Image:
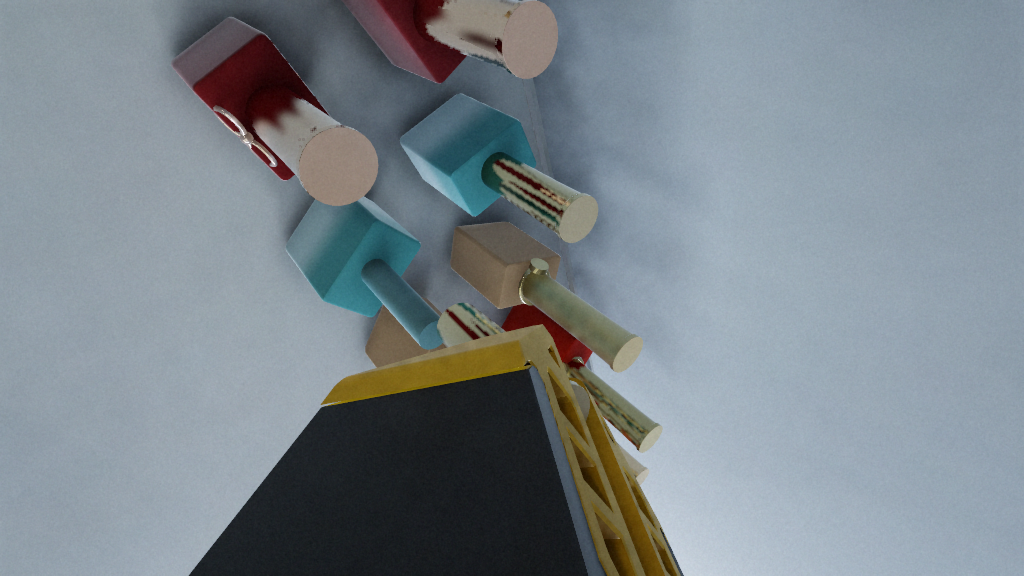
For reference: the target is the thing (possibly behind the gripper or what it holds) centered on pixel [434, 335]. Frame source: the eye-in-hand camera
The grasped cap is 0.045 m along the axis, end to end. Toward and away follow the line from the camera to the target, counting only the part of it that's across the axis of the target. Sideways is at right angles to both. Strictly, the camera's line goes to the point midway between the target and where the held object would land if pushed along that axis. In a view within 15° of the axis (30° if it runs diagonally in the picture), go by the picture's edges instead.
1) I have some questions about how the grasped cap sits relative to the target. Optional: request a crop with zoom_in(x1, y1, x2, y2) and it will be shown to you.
zoom_in(390, 250, 520, 380)
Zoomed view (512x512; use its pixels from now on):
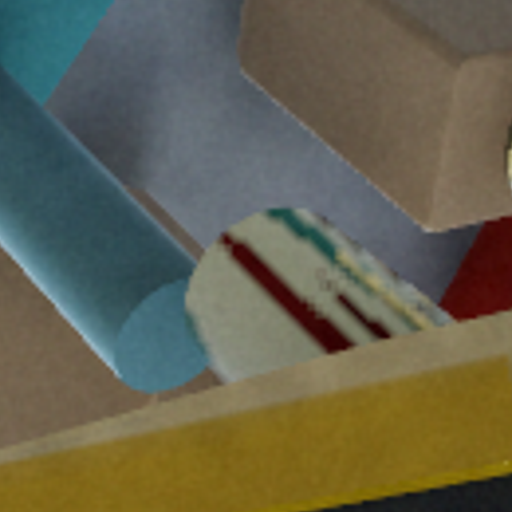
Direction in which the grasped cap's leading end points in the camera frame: [-0.52, -0.34, 0.78]
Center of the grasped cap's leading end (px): (270, 294)
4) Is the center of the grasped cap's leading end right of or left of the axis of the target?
Right
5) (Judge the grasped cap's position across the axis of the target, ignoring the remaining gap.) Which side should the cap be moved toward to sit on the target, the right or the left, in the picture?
left
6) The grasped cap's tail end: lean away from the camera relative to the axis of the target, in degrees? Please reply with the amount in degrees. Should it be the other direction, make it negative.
-12.1
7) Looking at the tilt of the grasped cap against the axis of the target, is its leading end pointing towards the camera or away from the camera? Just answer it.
Away
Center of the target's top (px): (174, 335)
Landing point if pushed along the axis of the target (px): (231, 255)
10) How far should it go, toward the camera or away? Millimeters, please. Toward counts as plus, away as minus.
-1.9 mm
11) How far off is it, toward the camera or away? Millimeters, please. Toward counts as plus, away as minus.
+1.9 mm
